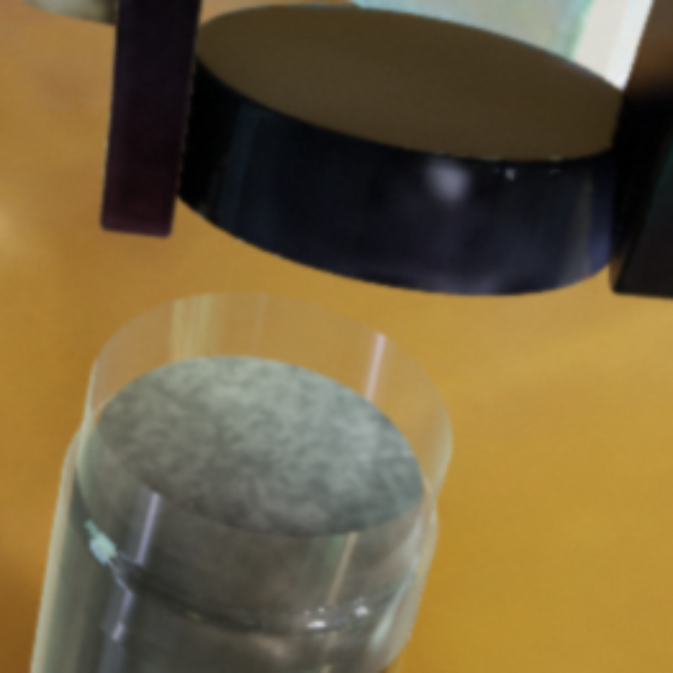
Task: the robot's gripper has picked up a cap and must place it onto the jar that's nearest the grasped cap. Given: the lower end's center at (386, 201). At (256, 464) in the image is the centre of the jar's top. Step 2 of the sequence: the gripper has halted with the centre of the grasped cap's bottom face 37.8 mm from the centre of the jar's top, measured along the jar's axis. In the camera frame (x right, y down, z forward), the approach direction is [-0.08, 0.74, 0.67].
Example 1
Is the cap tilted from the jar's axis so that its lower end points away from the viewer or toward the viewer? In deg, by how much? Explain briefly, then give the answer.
If it were straight, the cap would be seen about 55° from end-on
It's seen about 70° from end-on
Its top leans 70 - 55 = 15° away from the viewer, so its lower end points toward the viewer
Answer: 15 deg toward

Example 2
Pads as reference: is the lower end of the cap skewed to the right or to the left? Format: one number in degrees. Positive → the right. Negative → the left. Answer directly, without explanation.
-2

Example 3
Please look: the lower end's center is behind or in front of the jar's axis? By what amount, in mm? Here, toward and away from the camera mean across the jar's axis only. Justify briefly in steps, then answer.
Lower end at (386, 201), jar at (256, 464)
Gap along the axis ≈ 37.8 mm
Pushed straight on, it lands at (314, 478)
Its miss has a component of 0.2 px toward the viewer
Scale that way ≈ 6.08 px/mm
Offset = 0.2 / 6.08 = 0.0 mm
Answer: 0.0 mm

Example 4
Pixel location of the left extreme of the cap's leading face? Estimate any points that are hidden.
(164, 155)

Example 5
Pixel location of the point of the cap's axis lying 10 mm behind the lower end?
(408, 105)

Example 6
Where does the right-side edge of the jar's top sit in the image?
(423, 504)

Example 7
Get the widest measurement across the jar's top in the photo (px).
333

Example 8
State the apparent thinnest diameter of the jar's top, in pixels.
220

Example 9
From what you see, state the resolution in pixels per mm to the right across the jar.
9.2

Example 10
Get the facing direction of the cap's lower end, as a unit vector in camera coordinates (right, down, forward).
[-0.12, 0.88, 0.46]

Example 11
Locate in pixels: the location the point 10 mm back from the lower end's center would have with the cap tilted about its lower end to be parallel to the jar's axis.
(407, 117)
